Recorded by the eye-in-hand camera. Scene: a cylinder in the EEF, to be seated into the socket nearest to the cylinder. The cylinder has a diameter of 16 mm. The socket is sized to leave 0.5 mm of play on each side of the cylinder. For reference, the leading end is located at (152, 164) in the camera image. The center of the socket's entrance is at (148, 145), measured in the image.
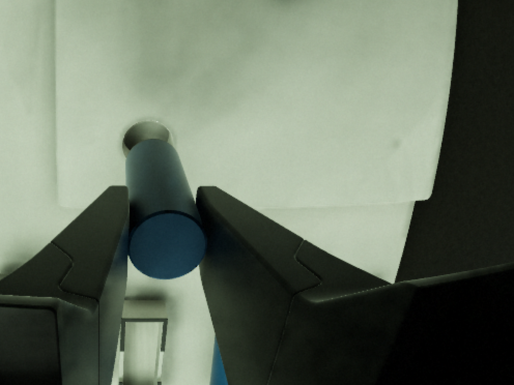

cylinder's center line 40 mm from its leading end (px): (164, 226)
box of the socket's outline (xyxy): [122, 120, 173, 168]
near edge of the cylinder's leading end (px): (147, 138)
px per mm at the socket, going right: 3.0
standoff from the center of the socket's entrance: 25 mm
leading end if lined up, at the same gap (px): (153, 170)
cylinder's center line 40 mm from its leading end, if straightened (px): (165, 226)
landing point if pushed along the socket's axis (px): (147, 139)

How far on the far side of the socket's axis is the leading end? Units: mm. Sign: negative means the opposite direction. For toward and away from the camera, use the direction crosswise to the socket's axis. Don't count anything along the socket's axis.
-2

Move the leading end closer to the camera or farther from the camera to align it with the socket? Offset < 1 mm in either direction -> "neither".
farther
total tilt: 0°
